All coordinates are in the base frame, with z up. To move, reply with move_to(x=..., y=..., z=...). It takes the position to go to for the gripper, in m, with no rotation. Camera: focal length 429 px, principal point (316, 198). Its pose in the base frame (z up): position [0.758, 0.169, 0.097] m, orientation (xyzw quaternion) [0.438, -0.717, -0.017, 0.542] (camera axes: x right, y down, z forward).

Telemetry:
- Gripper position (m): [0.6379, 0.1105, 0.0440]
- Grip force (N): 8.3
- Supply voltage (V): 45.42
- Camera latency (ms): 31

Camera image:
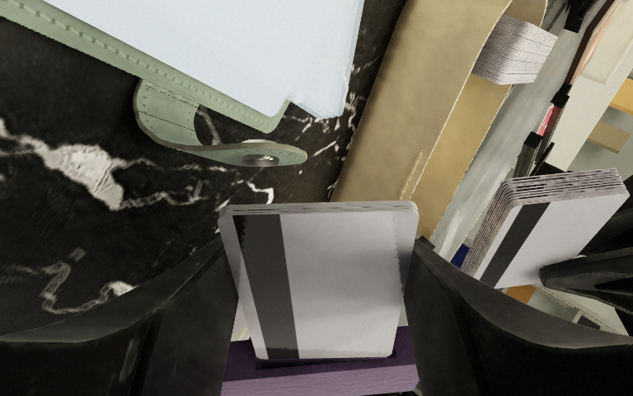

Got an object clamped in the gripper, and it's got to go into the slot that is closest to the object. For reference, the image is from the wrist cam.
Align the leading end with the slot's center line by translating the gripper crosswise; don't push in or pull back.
move_to(x=0.6379, y=0.1100, z=0.0444)
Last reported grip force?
8.3 N
